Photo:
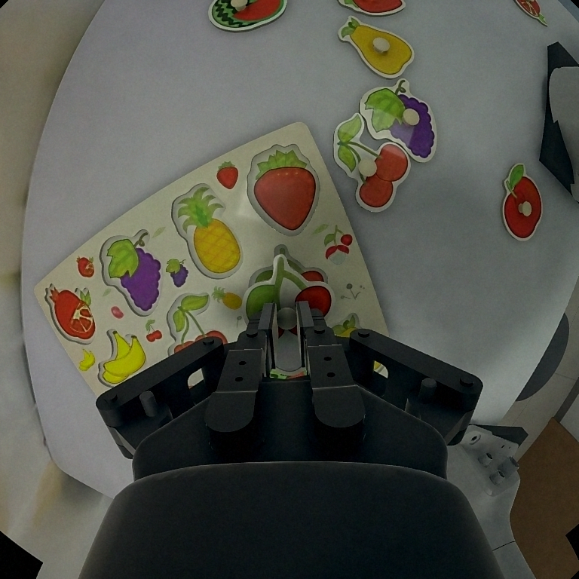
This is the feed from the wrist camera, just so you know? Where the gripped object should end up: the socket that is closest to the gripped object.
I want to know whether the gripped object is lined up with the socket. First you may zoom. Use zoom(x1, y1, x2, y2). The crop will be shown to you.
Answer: zoom(170, 170, 380, 380)
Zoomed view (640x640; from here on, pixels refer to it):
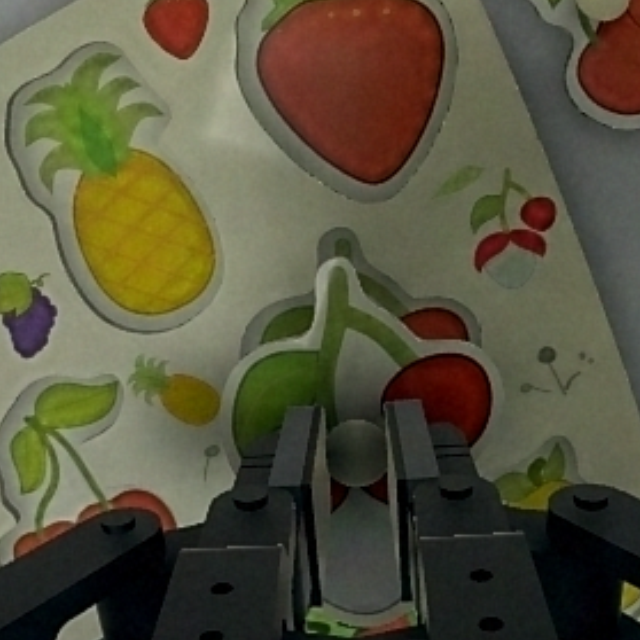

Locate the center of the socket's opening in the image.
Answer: [352, 395]

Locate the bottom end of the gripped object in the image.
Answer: [350, 451]

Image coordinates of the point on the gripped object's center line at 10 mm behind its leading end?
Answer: [349, 466]

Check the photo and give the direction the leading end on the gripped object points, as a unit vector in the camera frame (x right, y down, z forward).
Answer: [0.00, -0.19, 0.98]

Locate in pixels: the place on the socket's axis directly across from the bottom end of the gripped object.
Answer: [351, 448]

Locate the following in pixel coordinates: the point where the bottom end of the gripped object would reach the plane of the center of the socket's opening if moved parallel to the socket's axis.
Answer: [351, 398]

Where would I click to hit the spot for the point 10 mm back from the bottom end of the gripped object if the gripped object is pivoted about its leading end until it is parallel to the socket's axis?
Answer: [350, 472]

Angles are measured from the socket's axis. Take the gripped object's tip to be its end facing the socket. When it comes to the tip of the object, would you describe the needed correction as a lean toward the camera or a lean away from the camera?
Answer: Toward

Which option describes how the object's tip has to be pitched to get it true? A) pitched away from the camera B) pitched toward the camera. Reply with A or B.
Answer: B
